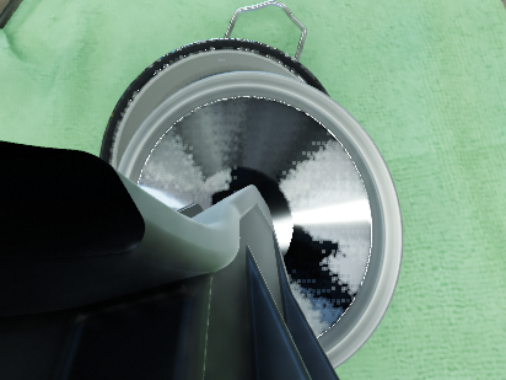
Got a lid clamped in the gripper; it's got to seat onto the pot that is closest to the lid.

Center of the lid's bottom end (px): (243, 218)
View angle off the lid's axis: 20 degrees
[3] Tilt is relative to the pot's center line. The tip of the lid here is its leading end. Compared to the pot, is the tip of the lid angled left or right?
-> Right.
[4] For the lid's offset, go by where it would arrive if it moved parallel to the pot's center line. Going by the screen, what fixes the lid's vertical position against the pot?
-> Bring it higher
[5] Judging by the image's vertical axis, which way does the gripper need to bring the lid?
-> Up
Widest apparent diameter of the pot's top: 262 px
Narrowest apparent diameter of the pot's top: 248 px
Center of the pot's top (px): (219, 155)
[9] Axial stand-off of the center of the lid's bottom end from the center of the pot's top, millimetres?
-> Hard to tell from nearly end-on: about 7 to 23 mm. A side view would settle it.
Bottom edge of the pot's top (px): (215, 298)
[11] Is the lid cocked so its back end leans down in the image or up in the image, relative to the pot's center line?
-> Down
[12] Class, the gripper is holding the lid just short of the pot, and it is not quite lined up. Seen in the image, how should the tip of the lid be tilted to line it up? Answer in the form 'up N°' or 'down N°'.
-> down 8°
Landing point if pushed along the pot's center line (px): (249, 215)
